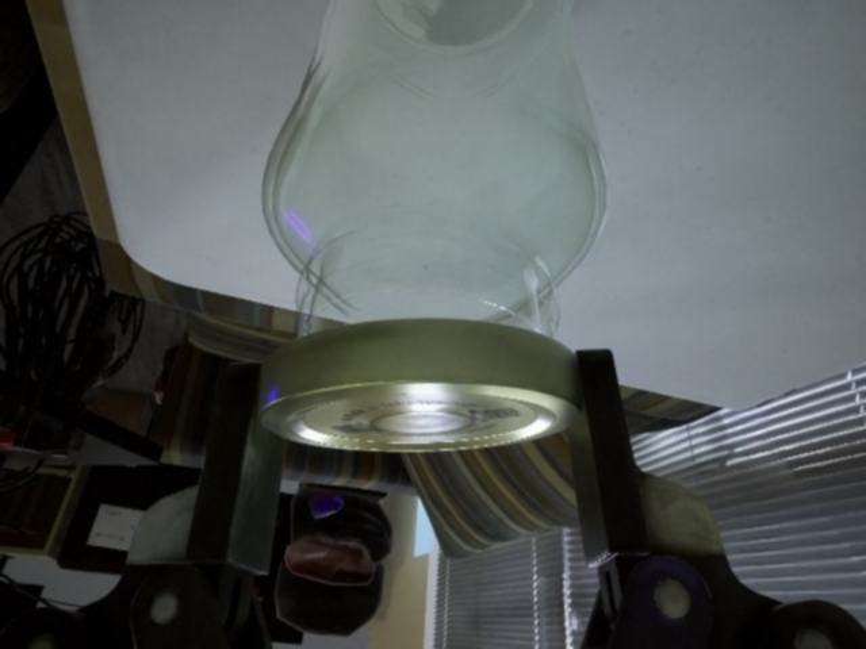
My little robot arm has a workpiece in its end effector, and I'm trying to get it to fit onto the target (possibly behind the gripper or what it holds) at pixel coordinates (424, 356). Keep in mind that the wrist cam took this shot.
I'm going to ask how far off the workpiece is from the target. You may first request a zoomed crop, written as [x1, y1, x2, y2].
[170, 90, 690, 610]
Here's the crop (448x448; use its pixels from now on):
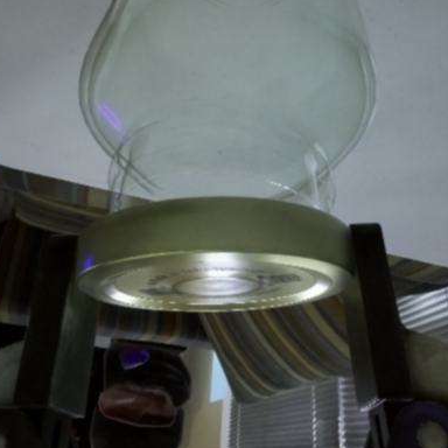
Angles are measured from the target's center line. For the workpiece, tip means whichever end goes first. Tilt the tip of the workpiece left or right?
Right
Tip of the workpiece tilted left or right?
Left
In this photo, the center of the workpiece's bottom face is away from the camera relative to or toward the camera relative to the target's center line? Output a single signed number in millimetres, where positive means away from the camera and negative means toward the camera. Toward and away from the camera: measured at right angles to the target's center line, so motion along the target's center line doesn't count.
-2.6
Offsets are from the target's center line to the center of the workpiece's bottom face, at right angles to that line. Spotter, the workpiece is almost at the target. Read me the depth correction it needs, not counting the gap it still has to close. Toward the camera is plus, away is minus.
-2.6 mm
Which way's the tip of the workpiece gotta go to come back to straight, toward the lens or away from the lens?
Away
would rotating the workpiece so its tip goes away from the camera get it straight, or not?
yes
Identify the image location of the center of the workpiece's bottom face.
(215, 247)
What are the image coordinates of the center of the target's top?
(218, 229)
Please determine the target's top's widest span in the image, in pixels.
220 px
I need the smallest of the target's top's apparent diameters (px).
101 px
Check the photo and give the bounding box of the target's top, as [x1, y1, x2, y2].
[108, 168, 329, 270]
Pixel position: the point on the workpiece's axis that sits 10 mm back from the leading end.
(216, 287)
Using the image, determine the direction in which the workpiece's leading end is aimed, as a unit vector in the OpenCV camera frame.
[-0.02, -0.92, 0.38]
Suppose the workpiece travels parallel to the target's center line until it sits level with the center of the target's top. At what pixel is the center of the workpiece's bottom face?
(217, 225)
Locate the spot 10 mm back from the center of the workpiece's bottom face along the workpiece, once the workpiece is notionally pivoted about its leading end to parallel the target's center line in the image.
(212, 285)
